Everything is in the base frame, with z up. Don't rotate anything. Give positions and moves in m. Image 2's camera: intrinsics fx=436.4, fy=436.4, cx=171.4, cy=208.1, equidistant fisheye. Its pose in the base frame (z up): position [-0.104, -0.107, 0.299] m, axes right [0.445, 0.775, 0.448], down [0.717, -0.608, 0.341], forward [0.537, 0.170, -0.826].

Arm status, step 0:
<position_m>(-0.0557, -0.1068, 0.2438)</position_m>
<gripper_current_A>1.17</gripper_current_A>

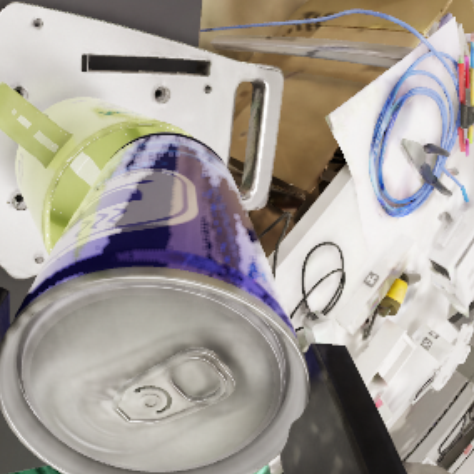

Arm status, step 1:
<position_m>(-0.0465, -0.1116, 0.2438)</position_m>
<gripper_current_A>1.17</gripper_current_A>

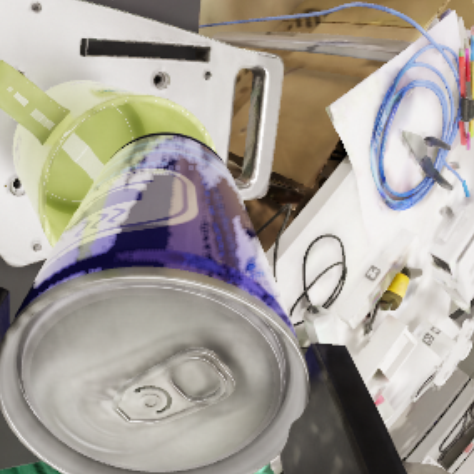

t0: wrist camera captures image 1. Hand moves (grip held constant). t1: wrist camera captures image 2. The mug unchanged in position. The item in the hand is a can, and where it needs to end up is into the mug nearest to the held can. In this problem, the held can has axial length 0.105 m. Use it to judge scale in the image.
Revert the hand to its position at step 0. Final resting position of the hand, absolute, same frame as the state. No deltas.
(-0.0557, -0.1068, 0.2438)
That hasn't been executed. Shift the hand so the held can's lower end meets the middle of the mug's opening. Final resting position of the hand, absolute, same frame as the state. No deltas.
(-0.0408, -0.1153, 0.2163)
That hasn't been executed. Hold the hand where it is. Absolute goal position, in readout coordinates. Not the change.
(-0.0465, -0.1116, 0.2438)
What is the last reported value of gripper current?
1.17 A
